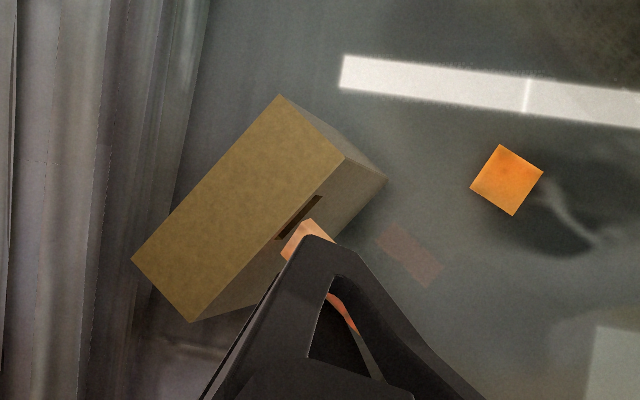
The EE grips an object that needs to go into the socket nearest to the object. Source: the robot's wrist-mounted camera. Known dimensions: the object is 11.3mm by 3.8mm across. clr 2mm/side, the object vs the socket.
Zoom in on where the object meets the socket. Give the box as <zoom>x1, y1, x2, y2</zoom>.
<zoom>210, 170, 350, 310</zoom>
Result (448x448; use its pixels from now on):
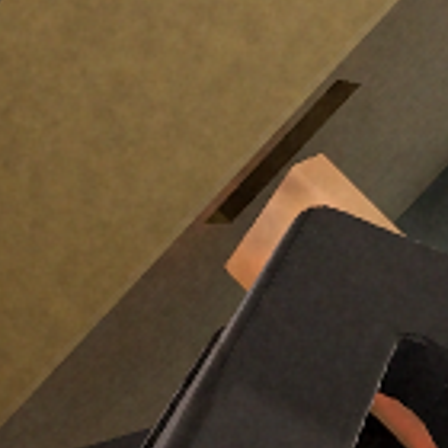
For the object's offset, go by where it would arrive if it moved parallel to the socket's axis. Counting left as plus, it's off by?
3.7 mm
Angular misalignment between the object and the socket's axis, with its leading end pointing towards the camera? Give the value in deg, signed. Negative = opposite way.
-4.7
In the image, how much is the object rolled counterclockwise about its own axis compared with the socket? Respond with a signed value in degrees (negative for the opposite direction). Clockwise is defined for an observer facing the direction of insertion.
24.5
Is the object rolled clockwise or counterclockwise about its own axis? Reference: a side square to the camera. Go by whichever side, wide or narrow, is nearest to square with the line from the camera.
Counterclockwise
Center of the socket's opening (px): (283, 153)
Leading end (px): (272, 210)
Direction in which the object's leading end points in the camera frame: [-0.69, -0.67, 0.28]
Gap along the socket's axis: 3.0 mm
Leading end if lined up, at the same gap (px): (309, 179)
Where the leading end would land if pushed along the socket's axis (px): (245, 183)
